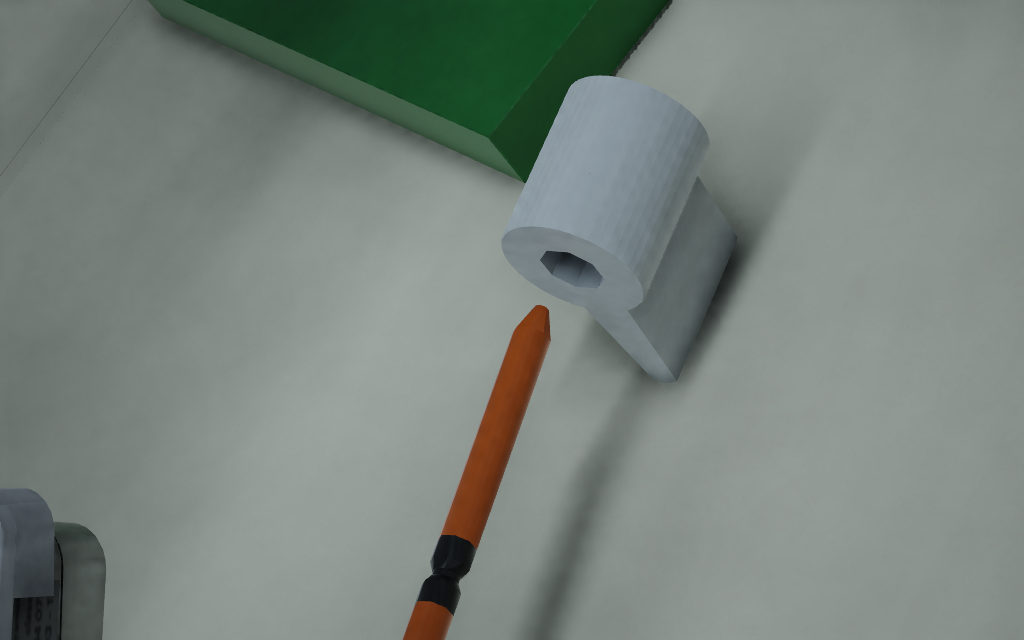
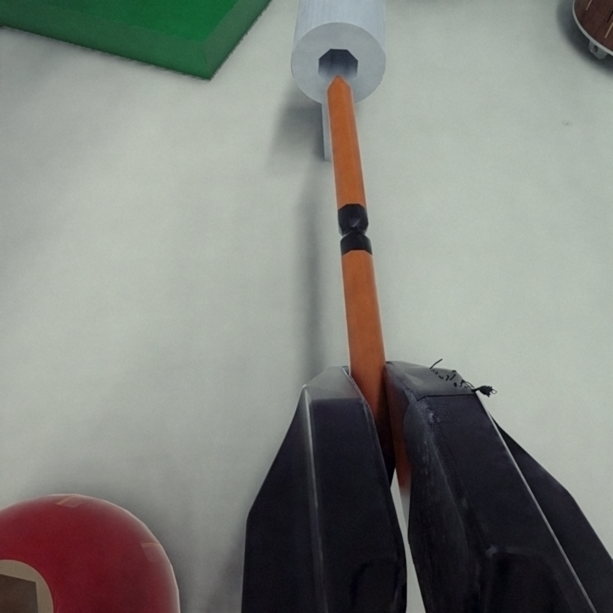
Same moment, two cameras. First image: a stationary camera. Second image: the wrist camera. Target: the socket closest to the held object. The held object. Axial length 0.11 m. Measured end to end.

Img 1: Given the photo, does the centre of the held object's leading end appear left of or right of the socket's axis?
Left
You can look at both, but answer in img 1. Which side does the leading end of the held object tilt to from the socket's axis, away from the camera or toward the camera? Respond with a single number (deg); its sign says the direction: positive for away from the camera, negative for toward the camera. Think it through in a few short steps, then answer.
If it were straight, the held object would be seen about 66° from end-on
It's seen about 61° from end-on
Its tail end leans 66 - 61 = 5° toward the camera, so its leading end points away from the camera
So: 5
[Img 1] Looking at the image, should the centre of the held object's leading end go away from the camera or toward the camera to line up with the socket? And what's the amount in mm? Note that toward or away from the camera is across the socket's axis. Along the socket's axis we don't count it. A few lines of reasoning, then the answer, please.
Img 1: leading end at (541, 308), socket at (572, 269)
Img 2: leading end at (338, 79), socket at (337, 67)
Let g be the gap along the axis, d the offset away from img 1's camera, and s the offset to the right in img 1
s ≈ -2.1 mm
In img 1 it looks 8.4 mm out along the axis: 0.91 g + 0.42 d = 8.4
In img 2 it looks 0.3 mm across the axis (right is positive): -0.63 d + 0.78 s = 0.3
Solving: g = 10.7 mm, d = -3.1 mm
So: Away, 3.1 mm
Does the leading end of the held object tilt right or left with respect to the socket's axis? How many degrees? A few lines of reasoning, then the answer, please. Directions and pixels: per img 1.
Leading end at (541, 308)
50 mm back along its center line: (454, 552)
If it were straight, that would be at (432, 554)
The difference has a component of 19.6 px right
At about 5.92 px/mm, that's 19.6 / 5.92 = 3.3 mm
Its tail end leans asin(3.3 / 50) = 4° that way, so its leading end points left
So: Left, 4°
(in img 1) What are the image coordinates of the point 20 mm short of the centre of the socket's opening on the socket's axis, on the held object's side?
(529, 364)
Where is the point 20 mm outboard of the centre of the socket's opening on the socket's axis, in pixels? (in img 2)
(334, 113)
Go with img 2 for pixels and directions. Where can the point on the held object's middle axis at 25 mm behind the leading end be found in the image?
(344, 142)
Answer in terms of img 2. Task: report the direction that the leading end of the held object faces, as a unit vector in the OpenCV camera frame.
[-0.03, -0.84, 0.54]
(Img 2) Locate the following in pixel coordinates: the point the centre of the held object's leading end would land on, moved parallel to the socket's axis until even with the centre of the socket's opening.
(339, 55)
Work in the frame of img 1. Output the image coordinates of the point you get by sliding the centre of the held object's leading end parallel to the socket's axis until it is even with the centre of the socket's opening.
(564, 258)
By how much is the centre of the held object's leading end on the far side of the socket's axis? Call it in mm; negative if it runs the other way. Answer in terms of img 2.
-3.6
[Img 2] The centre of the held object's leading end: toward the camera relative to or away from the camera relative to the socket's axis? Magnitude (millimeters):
Toward, 3.6 mm
